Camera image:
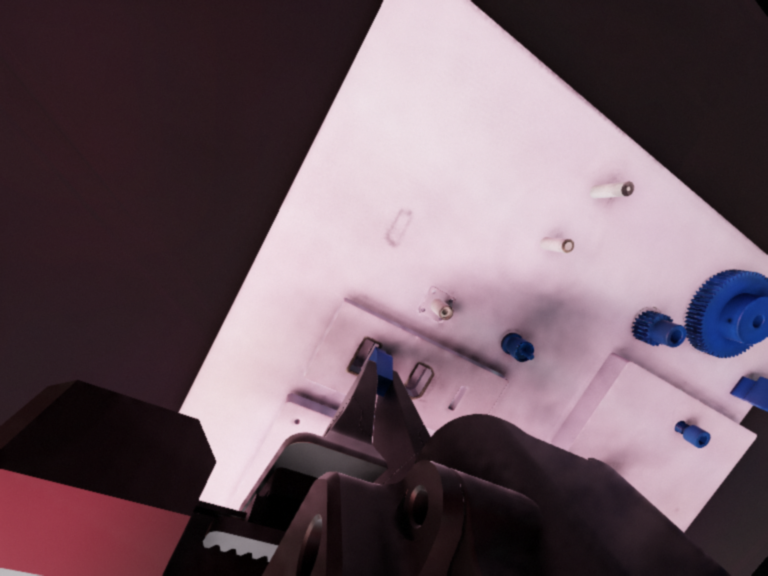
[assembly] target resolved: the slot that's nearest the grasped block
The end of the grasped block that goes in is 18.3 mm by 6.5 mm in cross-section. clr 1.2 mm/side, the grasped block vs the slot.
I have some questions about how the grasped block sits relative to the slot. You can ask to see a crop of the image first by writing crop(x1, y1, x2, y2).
crop(310, 320, 410, 420)
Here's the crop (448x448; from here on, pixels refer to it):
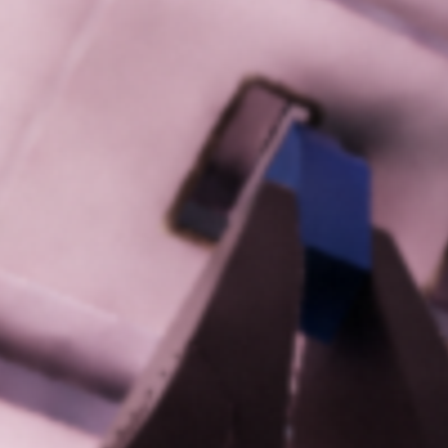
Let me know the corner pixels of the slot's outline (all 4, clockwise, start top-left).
(252, 83), (313, 112), (234, 249), (173, 223)
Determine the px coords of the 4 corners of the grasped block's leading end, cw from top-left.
(292, 117), (337, 137), (271, 260), (226, 242)
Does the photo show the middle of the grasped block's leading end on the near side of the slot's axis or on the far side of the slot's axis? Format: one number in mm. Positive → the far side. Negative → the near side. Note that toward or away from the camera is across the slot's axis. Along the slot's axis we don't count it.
4.1
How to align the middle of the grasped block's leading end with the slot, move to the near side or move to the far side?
near side
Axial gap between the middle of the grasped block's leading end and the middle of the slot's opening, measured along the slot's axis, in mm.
0.8 mm
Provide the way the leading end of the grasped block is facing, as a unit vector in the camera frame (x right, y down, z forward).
[-0.17, -0.20, 0.96]
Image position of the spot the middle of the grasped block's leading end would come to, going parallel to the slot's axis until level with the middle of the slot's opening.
(281, 187)
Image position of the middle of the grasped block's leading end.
(282, 189)
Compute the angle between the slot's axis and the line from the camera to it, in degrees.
26°
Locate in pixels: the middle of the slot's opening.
(243, 167)
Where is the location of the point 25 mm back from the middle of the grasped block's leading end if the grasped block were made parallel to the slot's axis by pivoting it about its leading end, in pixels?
(312, 291)
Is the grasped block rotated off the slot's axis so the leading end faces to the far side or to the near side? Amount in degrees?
far side, 1°
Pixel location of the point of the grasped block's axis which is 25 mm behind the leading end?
(313, 287)
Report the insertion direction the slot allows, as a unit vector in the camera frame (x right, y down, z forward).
[-0.17, -0.22, 0.96]
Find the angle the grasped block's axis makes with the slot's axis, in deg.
1°
